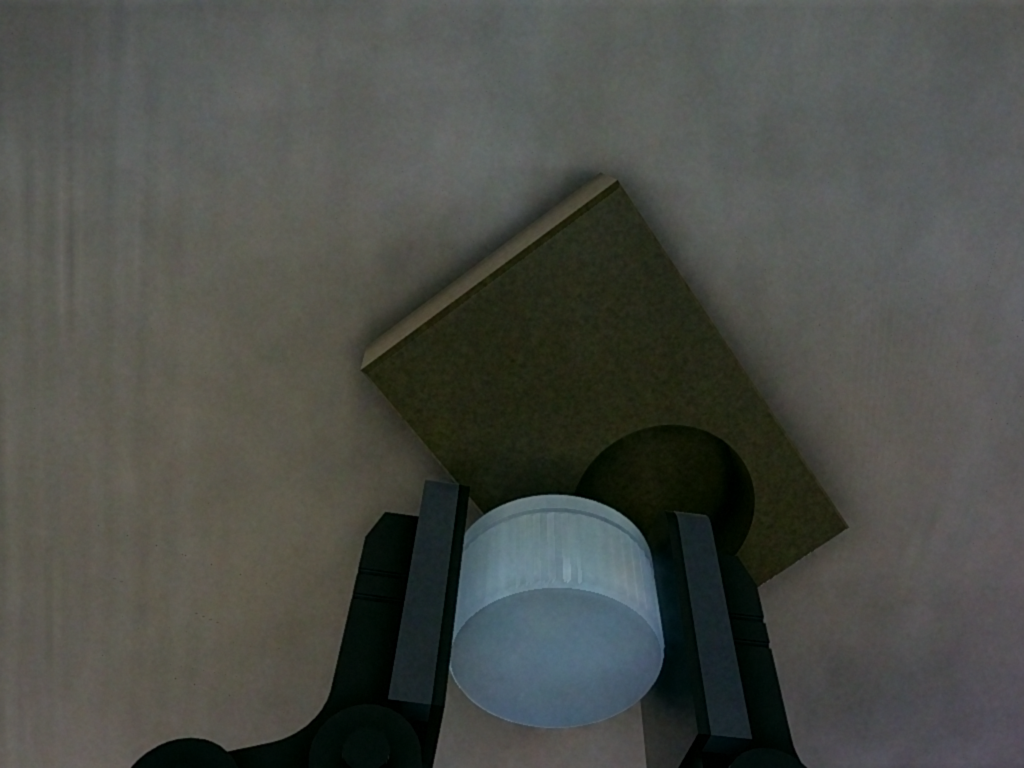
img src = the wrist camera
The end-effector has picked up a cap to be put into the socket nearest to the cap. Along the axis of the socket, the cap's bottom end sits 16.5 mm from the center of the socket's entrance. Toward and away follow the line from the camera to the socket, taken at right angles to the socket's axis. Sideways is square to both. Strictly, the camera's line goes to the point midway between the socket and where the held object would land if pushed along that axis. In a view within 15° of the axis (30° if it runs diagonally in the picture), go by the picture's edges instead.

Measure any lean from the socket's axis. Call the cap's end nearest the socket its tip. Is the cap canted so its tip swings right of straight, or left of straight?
Right
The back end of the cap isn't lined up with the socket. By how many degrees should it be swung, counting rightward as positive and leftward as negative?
+11°
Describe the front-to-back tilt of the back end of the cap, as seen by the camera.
Leaning away from the camera
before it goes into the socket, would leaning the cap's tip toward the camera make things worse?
yes
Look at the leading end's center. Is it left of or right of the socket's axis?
Left
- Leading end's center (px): (552, 569)
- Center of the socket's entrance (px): (663, 512)
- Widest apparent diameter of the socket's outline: 188 px
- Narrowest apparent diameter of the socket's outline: 165 px
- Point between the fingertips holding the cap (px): (555, 567)
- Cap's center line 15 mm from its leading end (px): (555, 647)
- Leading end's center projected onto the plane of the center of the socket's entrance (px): (539, 520)
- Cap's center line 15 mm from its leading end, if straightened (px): (566, 625)
